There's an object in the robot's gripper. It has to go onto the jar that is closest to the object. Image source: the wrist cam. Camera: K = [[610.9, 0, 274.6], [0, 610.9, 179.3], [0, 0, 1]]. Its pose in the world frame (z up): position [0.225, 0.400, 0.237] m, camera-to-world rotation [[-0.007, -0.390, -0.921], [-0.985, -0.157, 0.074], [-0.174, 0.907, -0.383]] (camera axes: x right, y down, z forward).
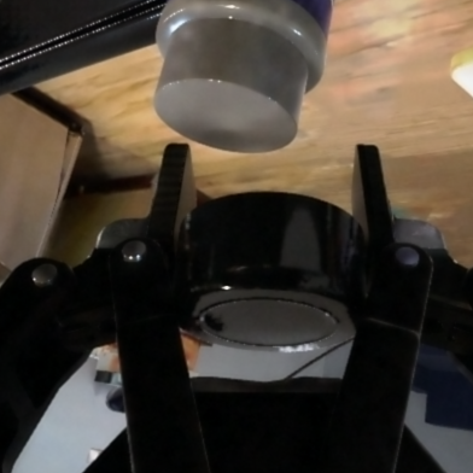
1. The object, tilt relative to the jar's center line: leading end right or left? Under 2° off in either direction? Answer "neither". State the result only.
Left
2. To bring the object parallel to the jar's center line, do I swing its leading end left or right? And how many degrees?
7° right
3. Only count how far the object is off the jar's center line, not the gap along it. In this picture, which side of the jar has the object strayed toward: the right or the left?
It has strayed toward the right.
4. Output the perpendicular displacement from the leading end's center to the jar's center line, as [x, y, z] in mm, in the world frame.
[0.3, 17.8, 0.0]
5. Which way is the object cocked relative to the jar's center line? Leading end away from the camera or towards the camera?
Away
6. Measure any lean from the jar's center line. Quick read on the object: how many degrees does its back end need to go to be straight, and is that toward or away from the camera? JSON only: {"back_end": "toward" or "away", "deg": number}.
{"back_end": "away", "deg": 11}
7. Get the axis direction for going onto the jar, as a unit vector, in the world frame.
[0.00, 0.00, -1.00]
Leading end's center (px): [271, 238]
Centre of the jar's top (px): [225, 120]
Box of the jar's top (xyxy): [152, 79, 297, 153]
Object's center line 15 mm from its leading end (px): [269, 296]
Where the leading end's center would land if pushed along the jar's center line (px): [291, 131]
